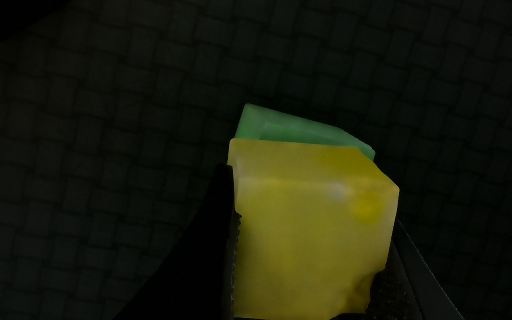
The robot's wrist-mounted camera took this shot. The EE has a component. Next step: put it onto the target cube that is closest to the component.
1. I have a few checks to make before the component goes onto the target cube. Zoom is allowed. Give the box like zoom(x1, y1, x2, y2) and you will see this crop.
zoom(140, 0, 430, 290)
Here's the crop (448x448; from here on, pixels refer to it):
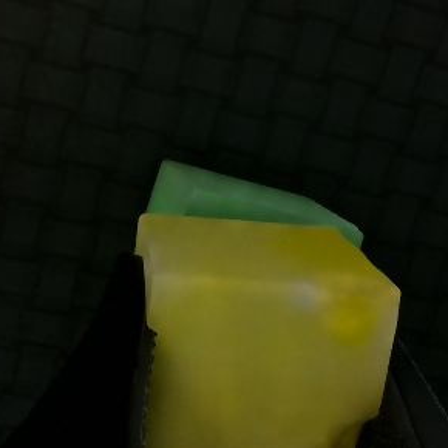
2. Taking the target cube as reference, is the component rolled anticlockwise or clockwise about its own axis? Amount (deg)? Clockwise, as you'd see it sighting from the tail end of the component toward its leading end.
Anticlockwise, 12 degrees
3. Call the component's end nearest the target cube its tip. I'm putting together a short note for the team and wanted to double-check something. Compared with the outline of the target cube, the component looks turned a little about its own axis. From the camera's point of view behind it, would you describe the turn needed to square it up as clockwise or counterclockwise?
Clockwise
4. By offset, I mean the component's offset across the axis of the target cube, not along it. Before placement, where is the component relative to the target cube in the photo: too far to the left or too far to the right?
It's too far to the left.
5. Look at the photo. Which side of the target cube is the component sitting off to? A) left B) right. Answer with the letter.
A
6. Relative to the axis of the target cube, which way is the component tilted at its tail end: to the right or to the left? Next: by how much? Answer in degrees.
Left, 4 degrees
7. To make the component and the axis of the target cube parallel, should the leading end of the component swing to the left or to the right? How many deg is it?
Left, 4 degrees
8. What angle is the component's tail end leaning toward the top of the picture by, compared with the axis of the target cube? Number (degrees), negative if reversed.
-1
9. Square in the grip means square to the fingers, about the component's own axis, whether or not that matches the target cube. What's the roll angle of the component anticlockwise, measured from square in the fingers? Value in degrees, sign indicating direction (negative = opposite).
11
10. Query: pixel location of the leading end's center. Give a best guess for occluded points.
[228, 308]
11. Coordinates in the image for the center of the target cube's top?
[254, 296]
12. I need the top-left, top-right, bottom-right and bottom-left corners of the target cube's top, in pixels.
[193, 184], [368, 234], [309, 398], [138, 359]
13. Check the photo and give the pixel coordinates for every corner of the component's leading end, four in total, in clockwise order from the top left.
[138, 211], [336, 225], [311, 397], [123, 387]
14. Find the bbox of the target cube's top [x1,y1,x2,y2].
[138, 184, 368, 398]
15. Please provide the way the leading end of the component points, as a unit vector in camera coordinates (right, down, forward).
[-0.08, -0.28, 0.96]
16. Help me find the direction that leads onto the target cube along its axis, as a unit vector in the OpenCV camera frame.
[-0.15, -0.25, 0.95]
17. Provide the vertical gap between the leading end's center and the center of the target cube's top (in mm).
4 mm
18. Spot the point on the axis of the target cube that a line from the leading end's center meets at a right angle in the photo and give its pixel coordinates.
[259, 303]
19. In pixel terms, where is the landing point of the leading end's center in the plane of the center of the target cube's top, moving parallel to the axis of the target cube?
[223, 301]
